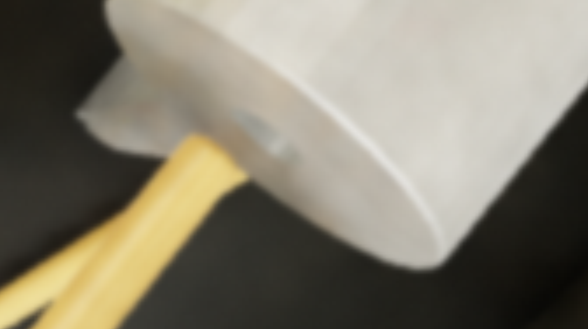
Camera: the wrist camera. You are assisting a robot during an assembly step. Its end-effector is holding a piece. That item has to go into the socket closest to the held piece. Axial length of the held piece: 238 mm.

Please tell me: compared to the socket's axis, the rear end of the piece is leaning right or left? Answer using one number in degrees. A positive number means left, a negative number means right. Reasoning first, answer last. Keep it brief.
Leading end at (216, 149)
10 mm back along its center line: (161, 218)
If it were straight, that would be at (160, 218)
The difference has a component of 0.6 px right
At about 8.91 px/mm, that's 0.6 / 8.91 = 0.1 mm
Its rear end leans asin(0.1 / 10) = 1° that way, so its leading end points left
=> -1
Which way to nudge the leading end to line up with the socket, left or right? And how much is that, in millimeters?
Right, 3.6 mm
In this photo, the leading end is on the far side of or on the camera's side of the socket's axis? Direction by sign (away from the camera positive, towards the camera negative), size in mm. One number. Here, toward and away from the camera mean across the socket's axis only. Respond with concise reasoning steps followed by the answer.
Leading end at (216, 149), socket at (267, 137)
Gap along the axis ≈ 5.6 mm
Pushed straight in, it lands at (247, 110)
Its miss has a component of 8.7 px towards the camera
Scale that way ≈ 2.1 px/mm
Offset = 8.7 / 2.1 = 4.1 mm
=> -4.1
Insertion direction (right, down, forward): [0.63, -0.78, 0.00]
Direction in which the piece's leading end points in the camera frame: [0.62, -0.78, 0.01]
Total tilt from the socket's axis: 1°
